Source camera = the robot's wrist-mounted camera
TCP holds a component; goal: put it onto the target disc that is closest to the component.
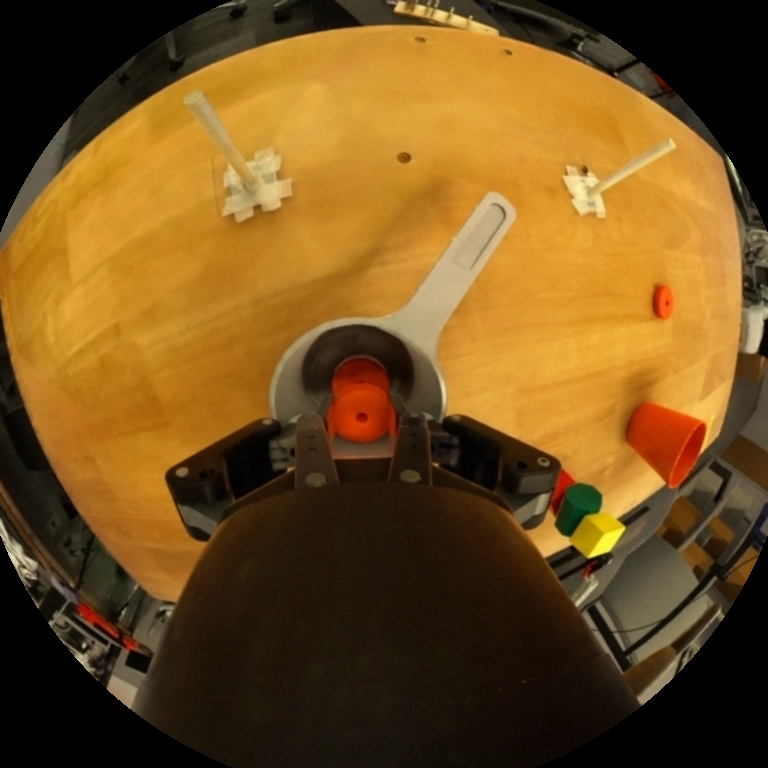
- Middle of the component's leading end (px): (361, 409)
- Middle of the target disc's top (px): (360, 386)
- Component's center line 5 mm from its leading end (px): (361, 413)
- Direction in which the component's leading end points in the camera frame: [-0.09, -0.43, 0.90]
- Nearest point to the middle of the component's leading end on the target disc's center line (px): (360, 390)
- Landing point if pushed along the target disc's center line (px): (361, 404)
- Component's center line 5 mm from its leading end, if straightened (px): (361, 412)

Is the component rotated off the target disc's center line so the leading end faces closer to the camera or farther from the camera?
Closer

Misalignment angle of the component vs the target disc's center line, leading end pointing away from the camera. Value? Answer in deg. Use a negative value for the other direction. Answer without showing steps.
-7

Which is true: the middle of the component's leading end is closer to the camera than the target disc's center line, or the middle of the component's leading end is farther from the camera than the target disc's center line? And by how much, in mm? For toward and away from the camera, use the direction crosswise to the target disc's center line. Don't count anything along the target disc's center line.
Farther, 12 mm

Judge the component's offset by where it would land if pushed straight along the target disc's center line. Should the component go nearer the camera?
Yes
